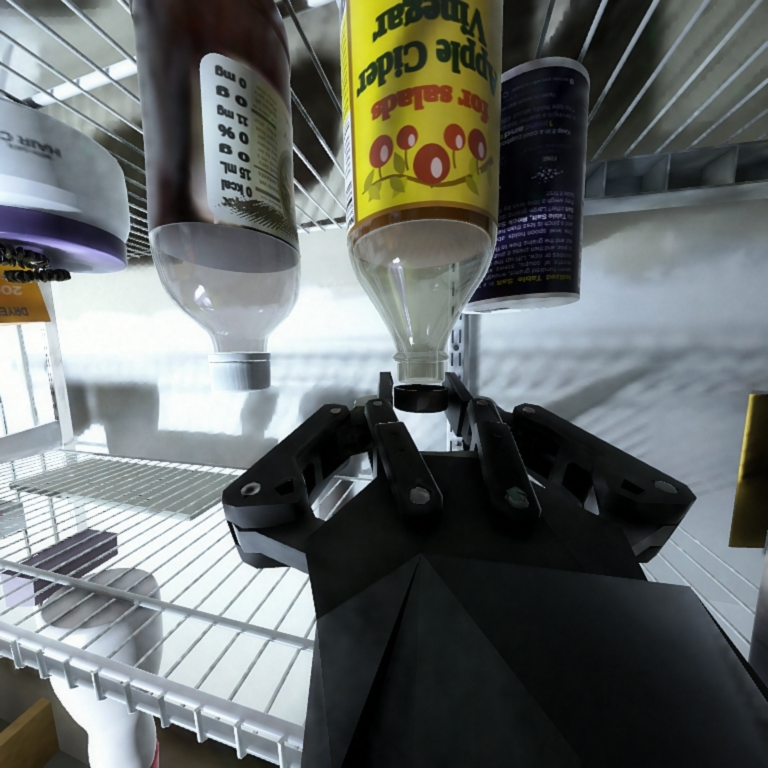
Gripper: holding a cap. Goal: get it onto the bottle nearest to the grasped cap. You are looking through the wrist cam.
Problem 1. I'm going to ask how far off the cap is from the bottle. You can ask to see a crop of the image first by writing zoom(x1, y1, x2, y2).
zoom(370, 330, 470, 430)
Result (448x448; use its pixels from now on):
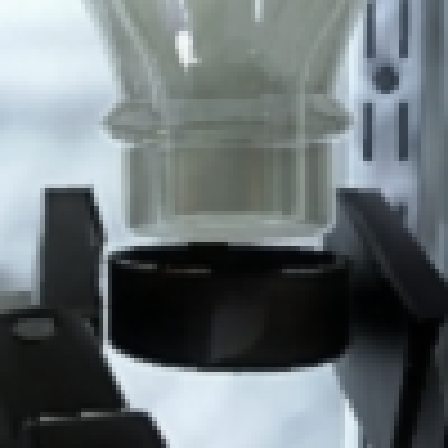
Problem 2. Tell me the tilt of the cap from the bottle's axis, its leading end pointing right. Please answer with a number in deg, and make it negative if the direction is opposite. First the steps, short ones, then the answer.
Leading end at (228, 256)
10 mm back along its center line: (226, 336)
If it were straight, that would be at (228, 336)
The difference has a component of 1.7 px left
At about 8.14 px/mm, that's 1.7 / 8.14 = 0.2 mm
Its back end leans asin(0.2 / 10) = 1° that way, so its leading end points right
Answer: 1
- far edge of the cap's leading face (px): (228, 241)
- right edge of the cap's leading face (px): (353, 258)
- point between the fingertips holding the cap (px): (206, 248)
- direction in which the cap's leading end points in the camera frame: [0.00, -0.99, -0.12]
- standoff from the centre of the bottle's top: 4.1 mm
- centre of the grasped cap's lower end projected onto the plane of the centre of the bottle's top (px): (228, 223)
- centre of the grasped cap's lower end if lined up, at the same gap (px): (225, 266)
